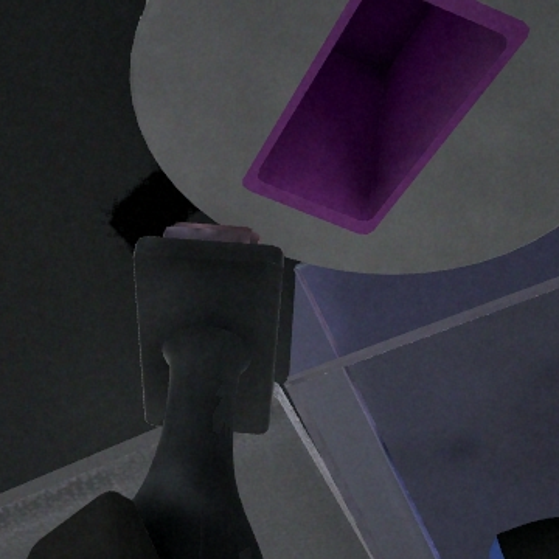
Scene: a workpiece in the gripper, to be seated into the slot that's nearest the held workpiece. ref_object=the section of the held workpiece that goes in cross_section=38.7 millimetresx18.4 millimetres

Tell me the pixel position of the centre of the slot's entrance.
[371, 115]
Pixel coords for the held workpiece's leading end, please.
[212, 305]
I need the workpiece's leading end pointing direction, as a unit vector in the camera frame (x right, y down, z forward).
[0.12, -0.75, 0.65]
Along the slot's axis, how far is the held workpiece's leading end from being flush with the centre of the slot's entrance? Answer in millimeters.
23.6 mm
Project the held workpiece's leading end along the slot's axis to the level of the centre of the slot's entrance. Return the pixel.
[239, 186]
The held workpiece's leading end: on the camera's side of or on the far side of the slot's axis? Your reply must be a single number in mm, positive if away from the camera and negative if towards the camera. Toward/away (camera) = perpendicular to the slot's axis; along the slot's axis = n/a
18.4
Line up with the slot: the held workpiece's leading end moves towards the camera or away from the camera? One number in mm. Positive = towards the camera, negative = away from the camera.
18.4
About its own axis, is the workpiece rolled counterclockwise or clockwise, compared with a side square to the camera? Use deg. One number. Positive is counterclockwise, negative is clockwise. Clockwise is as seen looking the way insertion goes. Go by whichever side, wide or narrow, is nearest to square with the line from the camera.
4
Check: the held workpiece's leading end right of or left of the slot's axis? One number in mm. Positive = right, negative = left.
-16.9
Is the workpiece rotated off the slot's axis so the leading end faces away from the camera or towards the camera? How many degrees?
2 deg away
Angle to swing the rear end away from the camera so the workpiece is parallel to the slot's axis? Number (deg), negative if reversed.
2
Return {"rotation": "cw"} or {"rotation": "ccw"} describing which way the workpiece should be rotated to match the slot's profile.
{"rotation": "cw"}
